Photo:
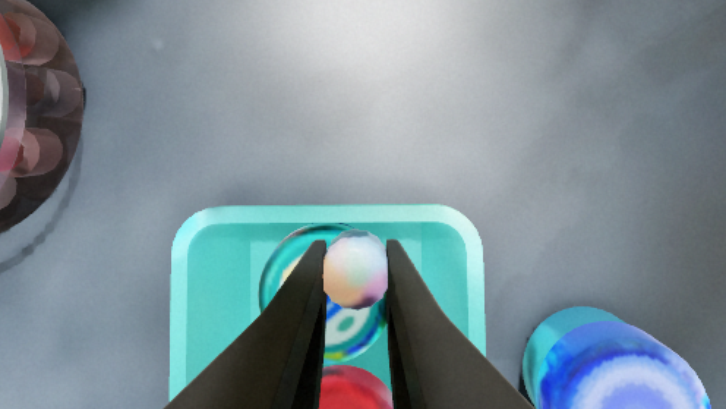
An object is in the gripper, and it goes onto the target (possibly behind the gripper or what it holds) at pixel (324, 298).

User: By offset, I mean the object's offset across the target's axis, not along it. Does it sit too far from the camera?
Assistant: No.
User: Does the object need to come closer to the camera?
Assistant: No.
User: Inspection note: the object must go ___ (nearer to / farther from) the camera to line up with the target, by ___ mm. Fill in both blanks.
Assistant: Farther from, 11 mm
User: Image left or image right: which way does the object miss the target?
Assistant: Image right
